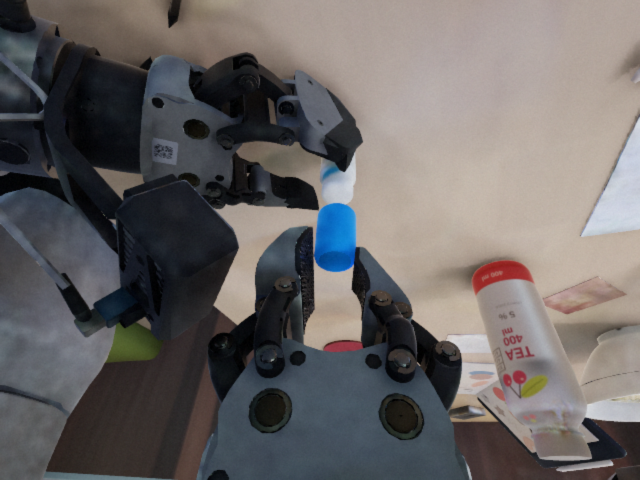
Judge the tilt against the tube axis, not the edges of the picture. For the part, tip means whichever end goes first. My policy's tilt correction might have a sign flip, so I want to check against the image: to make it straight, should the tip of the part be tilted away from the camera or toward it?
The tip should be tilted toward the camera.
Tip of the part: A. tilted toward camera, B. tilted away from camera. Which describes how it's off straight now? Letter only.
B
